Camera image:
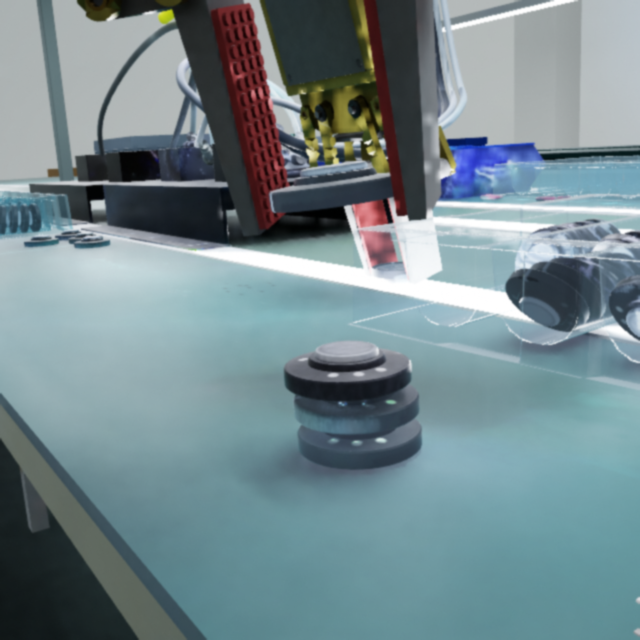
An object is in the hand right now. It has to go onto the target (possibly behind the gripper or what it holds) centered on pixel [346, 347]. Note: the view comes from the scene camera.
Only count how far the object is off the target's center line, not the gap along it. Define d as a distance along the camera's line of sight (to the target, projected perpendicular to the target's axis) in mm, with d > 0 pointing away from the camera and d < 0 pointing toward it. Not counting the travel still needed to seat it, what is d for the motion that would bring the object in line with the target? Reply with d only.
2.5
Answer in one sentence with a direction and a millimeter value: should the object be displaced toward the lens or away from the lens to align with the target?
It should be displaced 2.5 mm away from the lens.
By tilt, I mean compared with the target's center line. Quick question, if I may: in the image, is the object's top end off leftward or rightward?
It is off 5° leftward.
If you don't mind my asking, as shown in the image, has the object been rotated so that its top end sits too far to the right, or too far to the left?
Its top end sits 5° too far to the left.
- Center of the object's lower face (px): (338, 202)
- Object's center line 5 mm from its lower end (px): (335, 183)
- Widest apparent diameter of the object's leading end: 135 px
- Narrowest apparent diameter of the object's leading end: 9 px
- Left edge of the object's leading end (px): (271, 211)
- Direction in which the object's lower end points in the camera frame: [0.14, 0.97, 0.21]
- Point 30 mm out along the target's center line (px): (340, 241)
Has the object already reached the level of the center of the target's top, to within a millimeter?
No
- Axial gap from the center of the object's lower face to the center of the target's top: 40.9 mm
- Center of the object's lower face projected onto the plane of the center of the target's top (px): (345, 349)
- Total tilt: 5°
